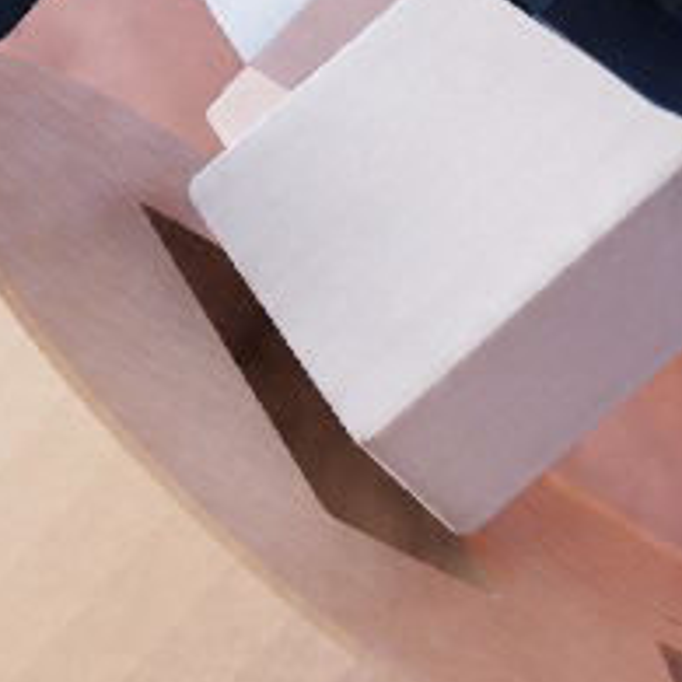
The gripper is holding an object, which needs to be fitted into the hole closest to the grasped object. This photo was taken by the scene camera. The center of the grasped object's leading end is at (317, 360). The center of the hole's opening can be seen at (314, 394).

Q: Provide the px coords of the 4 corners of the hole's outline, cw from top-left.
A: (135, 198), (303, 293), (504, 602), (327, 515)

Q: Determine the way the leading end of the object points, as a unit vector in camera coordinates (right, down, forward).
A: [-0.76, 0.65, -0.04]

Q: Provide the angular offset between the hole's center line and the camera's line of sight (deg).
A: 75

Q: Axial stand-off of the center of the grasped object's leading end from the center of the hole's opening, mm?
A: 2 mm

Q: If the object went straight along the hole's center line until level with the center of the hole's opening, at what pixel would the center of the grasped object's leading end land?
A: (294, 385)

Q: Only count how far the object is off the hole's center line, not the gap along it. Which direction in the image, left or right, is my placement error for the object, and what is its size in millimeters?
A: Left, 1 mm

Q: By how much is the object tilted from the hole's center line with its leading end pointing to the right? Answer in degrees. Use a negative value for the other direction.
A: -6

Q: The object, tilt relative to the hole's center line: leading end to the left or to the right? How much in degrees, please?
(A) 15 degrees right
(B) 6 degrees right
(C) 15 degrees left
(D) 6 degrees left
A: D

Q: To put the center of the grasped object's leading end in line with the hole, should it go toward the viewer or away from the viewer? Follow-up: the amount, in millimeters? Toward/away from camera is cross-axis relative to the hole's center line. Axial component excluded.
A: 2 mm away

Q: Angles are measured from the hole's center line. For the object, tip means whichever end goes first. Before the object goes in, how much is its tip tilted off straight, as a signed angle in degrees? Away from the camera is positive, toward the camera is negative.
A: -9°

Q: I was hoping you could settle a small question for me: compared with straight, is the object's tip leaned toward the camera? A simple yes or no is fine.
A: Yes
